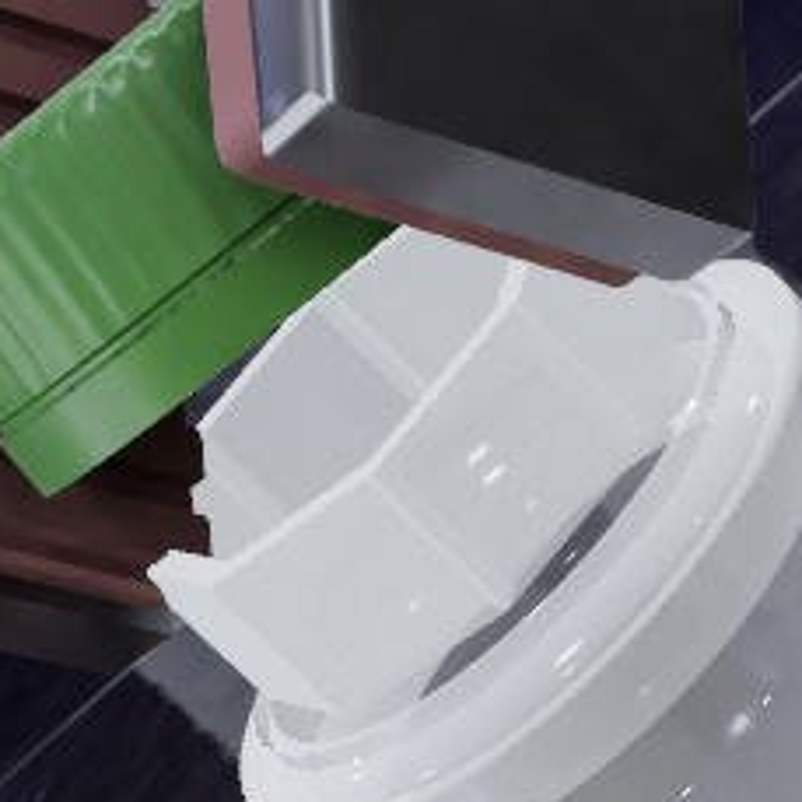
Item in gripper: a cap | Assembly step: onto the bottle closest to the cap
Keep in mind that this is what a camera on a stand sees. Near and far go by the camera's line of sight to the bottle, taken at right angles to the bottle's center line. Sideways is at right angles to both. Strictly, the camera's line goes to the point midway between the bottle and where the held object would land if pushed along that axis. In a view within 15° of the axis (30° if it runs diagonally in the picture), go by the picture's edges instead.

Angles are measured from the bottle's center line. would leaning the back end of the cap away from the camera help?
no

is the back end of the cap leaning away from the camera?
yes

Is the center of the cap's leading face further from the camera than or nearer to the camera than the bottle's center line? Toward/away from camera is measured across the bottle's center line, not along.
Nearer

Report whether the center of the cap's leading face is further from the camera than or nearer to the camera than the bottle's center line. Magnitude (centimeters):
Nearer, 0.6 cm

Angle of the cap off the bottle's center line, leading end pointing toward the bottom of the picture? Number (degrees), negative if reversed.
7

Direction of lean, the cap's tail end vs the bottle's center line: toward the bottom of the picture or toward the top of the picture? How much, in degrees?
Up, 7°

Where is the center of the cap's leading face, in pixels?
[327, 266]

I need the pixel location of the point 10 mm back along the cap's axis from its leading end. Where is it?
[167, 66]

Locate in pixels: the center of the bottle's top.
[342, 375]

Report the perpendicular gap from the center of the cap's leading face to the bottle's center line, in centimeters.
0.6 cm
